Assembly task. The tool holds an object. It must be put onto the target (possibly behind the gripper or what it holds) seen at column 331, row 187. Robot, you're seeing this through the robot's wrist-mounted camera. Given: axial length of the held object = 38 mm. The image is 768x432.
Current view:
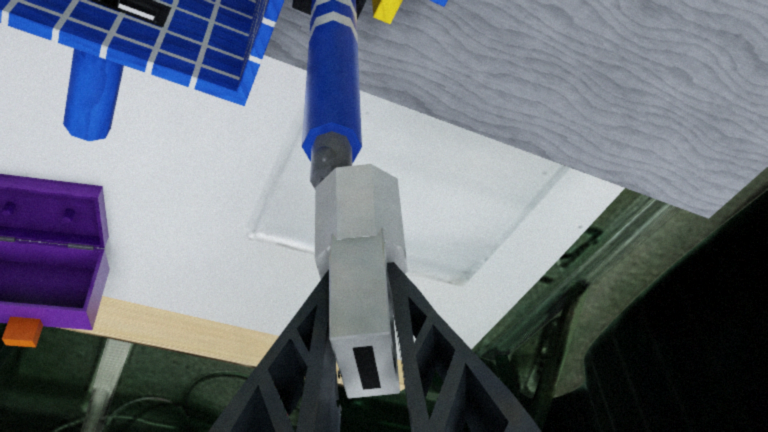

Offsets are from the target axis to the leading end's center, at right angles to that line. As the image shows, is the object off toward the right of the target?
Yes
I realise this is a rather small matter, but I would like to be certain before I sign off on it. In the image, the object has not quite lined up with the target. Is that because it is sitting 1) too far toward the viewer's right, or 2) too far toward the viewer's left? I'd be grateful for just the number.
1
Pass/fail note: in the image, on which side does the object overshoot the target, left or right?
Right
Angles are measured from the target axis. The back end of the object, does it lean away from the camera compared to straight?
Yes
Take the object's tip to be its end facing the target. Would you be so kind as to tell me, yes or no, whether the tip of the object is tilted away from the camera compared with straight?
No
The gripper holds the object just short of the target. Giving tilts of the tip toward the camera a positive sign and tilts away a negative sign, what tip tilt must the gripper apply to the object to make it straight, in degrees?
-4°
